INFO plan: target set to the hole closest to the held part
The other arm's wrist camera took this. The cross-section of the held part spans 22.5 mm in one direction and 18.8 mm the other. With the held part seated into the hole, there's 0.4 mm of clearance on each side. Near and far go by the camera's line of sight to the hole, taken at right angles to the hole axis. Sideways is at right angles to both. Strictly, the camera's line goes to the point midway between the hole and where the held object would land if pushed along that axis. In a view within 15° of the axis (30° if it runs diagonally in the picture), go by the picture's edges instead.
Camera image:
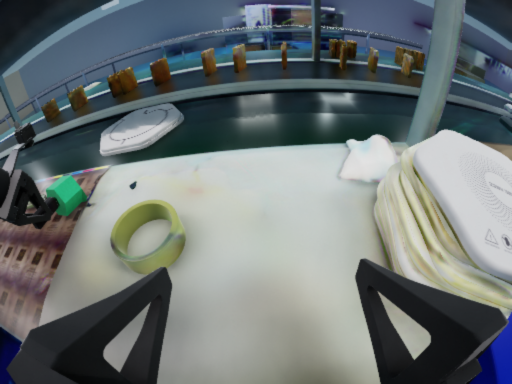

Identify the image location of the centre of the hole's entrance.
(56, 202)

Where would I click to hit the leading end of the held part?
(54, 201)

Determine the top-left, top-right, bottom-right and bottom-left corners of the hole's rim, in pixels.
(50, 197), (55, 197), (61, 208), (56, 208)

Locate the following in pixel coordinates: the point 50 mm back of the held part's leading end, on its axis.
(37, 221)

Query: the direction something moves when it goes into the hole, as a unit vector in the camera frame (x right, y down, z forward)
[0.10, -0.54, 0.84]

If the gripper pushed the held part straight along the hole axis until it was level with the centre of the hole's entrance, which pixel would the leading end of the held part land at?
(54, 200)

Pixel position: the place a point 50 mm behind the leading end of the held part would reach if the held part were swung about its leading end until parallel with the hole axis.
(35, 219)

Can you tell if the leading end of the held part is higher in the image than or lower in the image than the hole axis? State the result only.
higher

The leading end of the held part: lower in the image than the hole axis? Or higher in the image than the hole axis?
higher

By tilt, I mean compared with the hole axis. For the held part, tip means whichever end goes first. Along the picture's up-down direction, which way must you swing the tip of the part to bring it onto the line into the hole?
Downward

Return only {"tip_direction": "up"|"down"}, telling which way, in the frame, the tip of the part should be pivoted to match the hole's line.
{"tip_direction": "down"}

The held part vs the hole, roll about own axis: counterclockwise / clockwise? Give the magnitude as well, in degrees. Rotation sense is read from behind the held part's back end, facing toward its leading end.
Unclear from this view: probably between 22° clockwise and 14° counterclockwise. I'd look again from closer, or from another side.

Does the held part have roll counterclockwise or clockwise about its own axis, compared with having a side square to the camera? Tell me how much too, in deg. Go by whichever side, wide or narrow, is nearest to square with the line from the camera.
Hard to tell from this view: probably between 43° clockwise and 6° clockwise. A closer look or another angle would help.

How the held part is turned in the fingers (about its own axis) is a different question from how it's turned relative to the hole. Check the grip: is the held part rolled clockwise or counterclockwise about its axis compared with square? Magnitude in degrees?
Hard to tell from this view: somewhere between 14° clockwise and 22° counterclockwise. A closer look or another angle would help.
